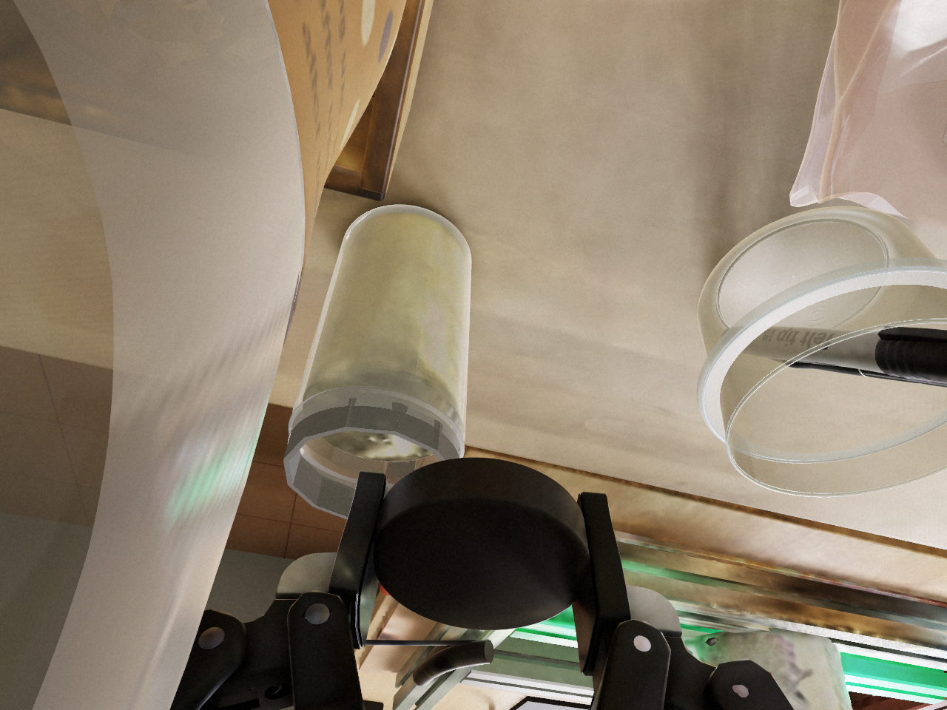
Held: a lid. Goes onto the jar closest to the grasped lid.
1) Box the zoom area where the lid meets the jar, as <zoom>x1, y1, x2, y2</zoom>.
<zoom>100, 120, 690, 710</zoom>
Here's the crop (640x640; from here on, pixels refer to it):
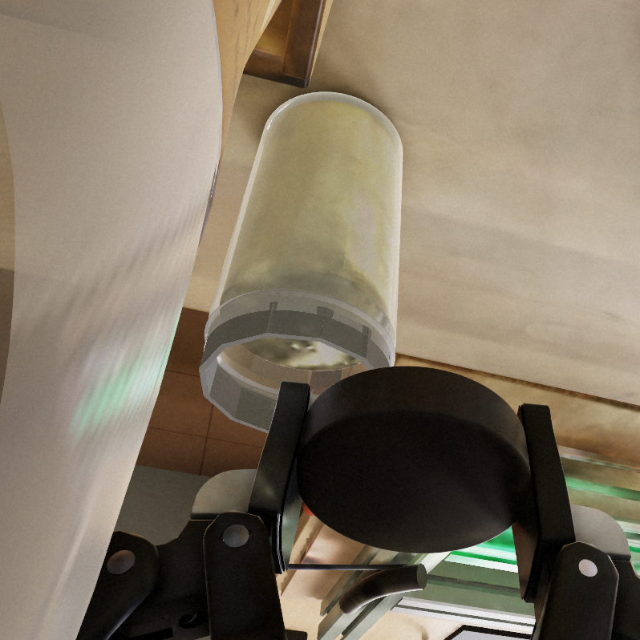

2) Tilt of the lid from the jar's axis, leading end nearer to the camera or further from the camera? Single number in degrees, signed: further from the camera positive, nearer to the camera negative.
11

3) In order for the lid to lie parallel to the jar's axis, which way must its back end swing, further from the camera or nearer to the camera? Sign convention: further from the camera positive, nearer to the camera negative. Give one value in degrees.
11

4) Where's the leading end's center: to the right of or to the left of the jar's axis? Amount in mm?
Right, 29.9 mm

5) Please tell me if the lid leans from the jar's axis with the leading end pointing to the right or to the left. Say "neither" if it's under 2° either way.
neither

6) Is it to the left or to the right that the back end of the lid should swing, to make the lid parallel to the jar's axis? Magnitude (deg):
Right, 1°

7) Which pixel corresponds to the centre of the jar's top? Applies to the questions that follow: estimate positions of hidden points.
(293, 391)

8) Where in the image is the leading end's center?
(413, 442)

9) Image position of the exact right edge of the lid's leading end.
(523, 454)

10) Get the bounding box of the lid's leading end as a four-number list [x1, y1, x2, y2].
[303, 363, 525, 508]

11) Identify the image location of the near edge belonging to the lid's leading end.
(429, 362)

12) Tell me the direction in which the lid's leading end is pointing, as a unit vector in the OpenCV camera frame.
[0.04, -0.57, 0.82]

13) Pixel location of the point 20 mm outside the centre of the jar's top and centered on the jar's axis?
(279, 468)

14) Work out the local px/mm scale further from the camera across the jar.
2.2

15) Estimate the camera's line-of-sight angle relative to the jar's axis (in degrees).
58°

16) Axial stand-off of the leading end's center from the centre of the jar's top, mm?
11.1 mm

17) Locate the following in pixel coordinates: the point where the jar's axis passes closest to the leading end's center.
(286, 432)

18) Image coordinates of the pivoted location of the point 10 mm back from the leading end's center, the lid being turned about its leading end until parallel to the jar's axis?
(412, 483)

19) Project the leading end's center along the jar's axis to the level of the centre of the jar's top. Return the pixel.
(415, 401)

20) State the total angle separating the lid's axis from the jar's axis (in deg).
11°
